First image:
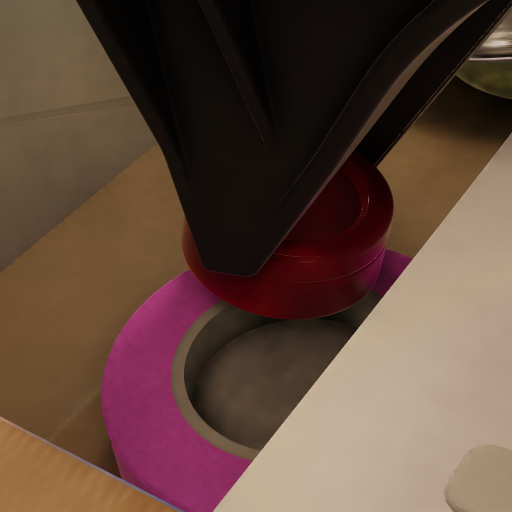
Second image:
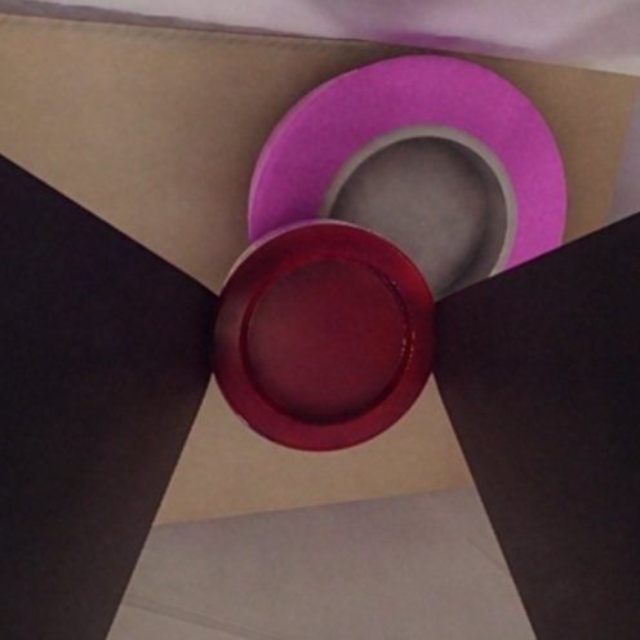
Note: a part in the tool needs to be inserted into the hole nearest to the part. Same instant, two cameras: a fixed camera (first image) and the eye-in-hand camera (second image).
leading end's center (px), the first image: (281, 246)
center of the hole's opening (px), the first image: (297, 361)
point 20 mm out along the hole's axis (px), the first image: (289, 287)
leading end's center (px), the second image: (319, 317)
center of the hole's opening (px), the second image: (420, 234)
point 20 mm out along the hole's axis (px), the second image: (460, 262)
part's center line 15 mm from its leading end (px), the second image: (328, 337)
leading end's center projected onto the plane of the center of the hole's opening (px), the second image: (315, 307)
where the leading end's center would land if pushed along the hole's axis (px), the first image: (283, 264)
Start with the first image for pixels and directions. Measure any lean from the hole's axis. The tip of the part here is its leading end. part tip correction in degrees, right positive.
12
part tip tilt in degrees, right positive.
-12
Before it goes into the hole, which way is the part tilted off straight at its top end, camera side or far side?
Camera side
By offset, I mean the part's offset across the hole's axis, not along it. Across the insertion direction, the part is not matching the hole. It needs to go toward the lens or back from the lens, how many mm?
Toward the lens, 30.6 mm.
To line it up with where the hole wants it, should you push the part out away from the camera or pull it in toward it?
Pull in
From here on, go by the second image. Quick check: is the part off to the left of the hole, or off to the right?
It's off to the left.
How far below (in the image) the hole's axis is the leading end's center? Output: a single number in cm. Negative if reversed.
1.65
